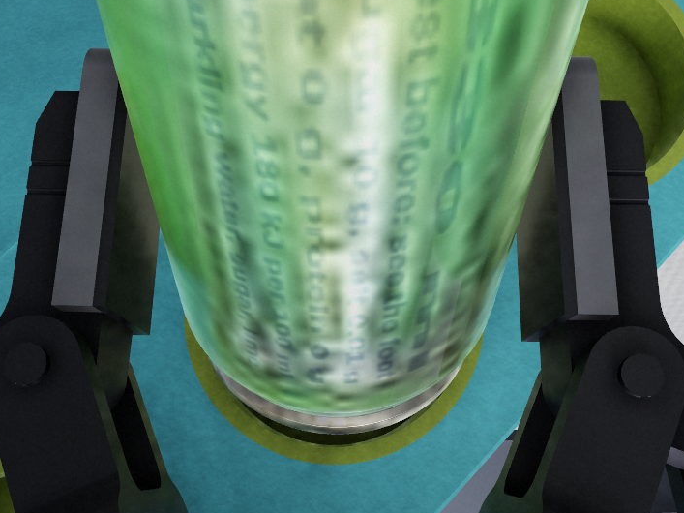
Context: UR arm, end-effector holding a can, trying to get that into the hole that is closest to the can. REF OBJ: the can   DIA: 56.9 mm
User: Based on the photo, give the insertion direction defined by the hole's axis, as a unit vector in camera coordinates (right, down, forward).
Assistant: [-0.02, 0.24, 0.97]
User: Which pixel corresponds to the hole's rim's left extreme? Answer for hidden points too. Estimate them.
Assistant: x=200, y=307
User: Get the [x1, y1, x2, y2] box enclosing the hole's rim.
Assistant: [200, 180, 468, 447]
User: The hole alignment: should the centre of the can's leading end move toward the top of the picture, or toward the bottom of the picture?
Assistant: Up
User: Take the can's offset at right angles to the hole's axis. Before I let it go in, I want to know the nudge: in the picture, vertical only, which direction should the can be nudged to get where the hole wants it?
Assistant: Up
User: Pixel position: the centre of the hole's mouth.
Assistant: x=334, y=308
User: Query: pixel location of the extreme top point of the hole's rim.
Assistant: x=335, y=180
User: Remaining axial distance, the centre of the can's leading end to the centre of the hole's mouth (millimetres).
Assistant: Hard to tell when looking along the axis: probably 6 to 23 mm. A side view would help.
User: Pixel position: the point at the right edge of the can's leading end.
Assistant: x=471, y=308
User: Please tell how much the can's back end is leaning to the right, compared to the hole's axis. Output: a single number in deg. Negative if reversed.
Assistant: 0
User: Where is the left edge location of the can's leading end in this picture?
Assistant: x=202, y=308
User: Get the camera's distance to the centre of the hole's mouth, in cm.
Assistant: 16.0 cm
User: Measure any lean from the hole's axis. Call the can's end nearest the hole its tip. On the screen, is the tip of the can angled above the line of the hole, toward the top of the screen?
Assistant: No
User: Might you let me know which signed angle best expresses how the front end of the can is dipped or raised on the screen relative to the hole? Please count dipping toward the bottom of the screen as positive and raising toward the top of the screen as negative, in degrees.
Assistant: +25°
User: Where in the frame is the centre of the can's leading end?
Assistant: x=337, y=308
